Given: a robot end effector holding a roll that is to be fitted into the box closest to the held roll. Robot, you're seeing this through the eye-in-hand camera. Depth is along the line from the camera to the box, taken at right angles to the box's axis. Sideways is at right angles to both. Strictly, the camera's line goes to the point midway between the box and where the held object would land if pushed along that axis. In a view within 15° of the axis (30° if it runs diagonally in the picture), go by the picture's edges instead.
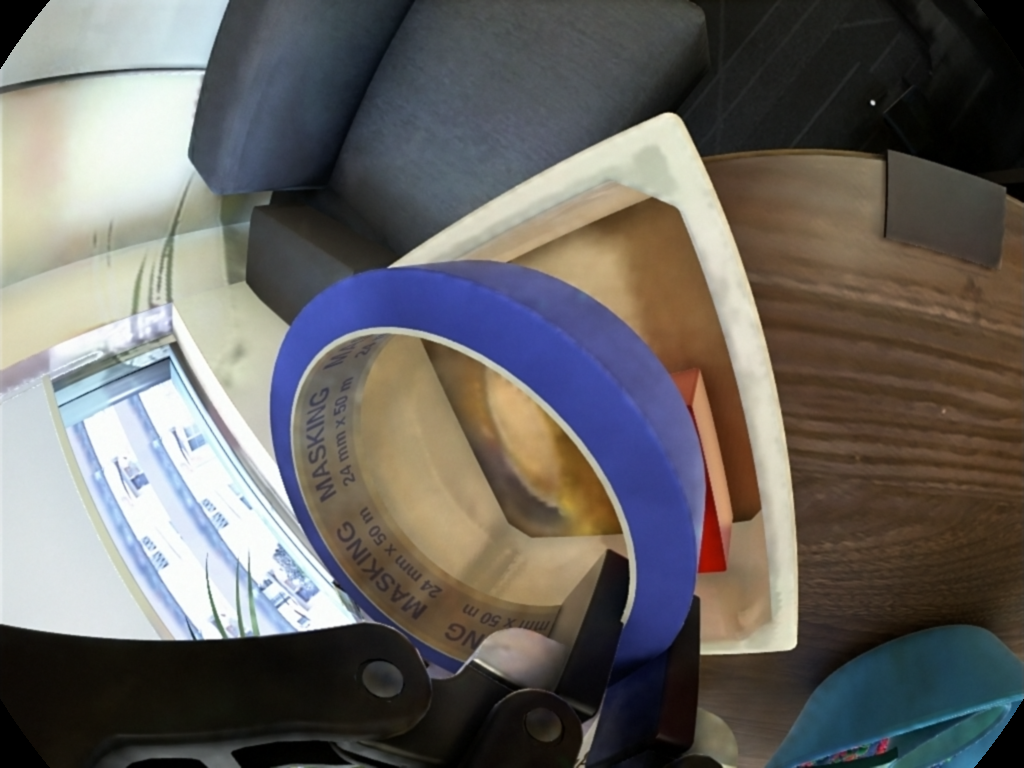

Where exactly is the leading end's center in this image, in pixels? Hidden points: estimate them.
x=483, y=481
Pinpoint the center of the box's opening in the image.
x=512, y=497
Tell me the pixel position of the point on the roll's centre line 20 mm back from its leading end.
x=432, y=530
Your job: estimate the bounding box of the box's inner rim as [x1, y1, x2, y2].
[303, 156, 775, 639]
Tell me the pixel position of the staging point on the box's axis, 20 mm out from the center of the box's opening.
x=469, y=546
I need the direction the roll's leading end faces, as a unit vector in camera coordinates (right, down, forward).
[0.44, -0.30, 0.85]
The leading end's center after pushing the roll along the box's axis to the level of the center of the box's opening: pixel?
x=502, y=461
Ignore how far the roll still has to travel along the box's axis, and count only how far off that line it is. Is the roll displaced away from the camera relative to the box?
No
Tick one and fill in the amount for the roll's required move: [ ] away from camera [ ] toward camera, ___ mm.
Away from camera, 7.4 mm
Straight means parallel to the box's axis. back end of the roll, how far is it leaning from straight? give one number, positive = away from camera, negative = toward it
-6°
